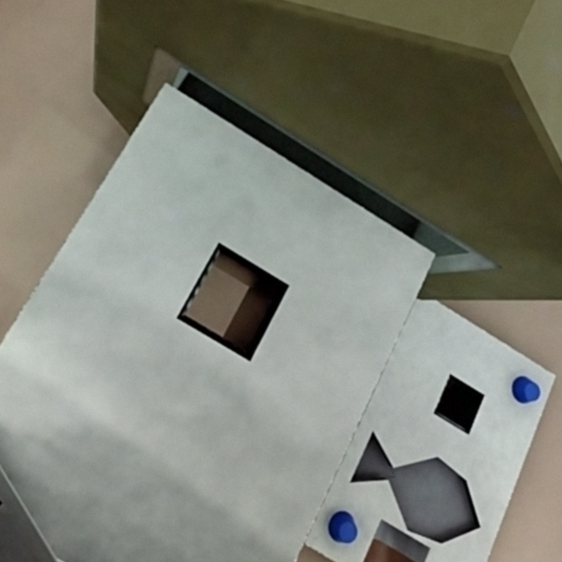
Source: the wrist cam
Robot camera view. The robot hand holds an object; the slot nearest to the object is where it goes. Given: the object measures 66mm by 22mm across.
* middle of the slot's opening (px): x=303, y=175
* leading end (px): x=285, y=179
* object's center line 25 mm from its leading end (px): x=231, y=278
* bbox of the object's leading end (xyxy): [151, 81, 436, 258]
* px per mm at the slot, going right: 4.4
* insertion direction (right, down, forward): [0.50, -0.83, 0.25]
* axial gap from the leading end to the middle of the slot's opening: 4.3 mm
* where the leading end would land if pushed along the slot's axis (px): x=294, y=163

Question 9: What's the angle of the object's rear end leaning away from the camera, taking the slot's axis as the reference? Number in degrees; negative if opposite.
1

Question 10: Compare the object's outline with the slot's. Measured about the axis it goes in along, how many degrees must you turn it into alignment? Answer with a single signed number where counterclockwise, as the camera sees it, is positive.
+2 degrees

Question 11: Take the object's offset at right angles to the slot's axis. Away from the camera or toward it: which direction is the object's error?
Toward the camera.

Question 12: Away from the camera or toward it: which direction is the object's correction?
Away from the camera.

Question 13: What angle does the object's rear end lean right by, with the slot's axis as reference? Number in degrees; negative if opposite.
1

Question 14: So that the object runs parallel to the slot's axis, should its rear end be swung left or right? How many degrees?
1° left
